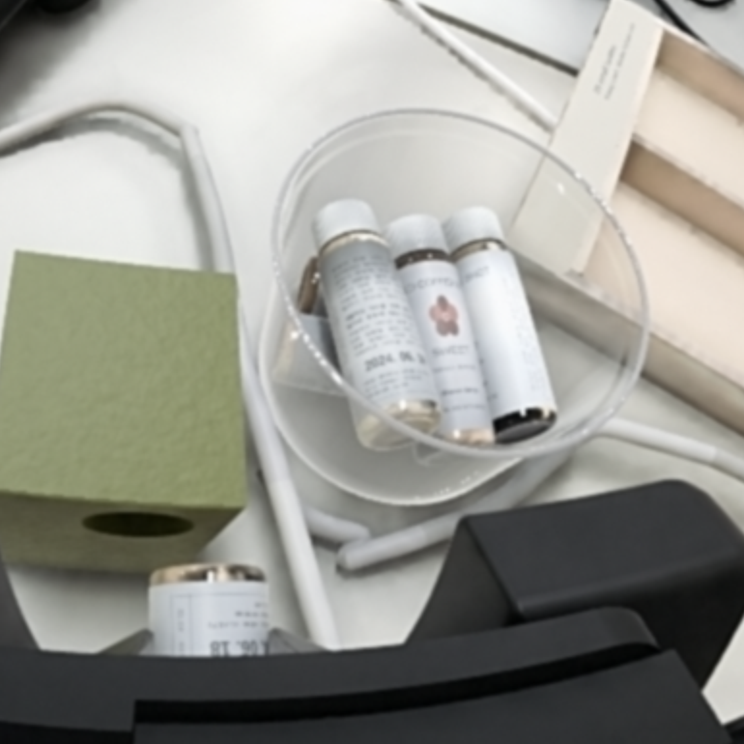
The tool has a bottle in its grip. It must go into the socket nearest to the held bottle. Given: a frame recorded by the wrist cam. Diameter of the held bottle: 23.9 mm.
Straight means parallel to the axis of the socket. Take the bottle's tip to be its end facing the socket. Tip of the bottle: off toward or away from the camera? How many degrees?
Toward, 2.0°
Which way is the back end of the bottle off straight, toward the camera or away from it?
Away from the camera, by 2.0°.
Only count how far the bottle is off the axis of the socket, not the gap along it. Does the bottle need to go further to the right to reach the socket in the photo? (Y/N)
N
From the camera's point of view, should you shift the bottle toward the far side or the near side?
The far side
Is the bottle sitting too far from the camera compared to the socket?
No
